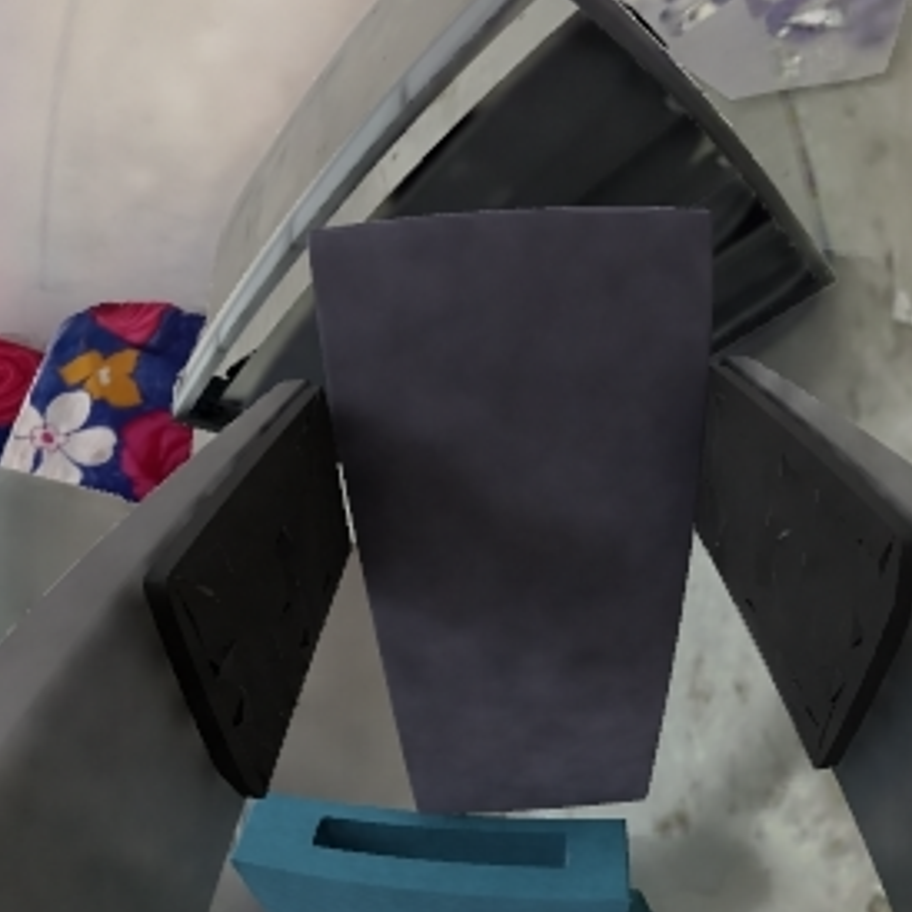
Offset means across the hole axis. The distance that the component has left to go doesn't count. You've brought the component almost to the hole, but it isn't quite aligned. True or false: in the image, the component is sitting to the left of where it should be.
False
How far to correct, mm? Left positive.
19.4 mm
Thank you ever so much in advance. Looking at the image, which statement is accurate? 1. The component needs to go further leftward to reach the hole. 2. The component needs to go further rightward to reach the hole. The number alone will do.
1
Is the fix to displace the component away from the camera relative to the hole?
No
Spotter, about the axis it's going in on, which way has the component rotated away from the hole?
Counterclockwise
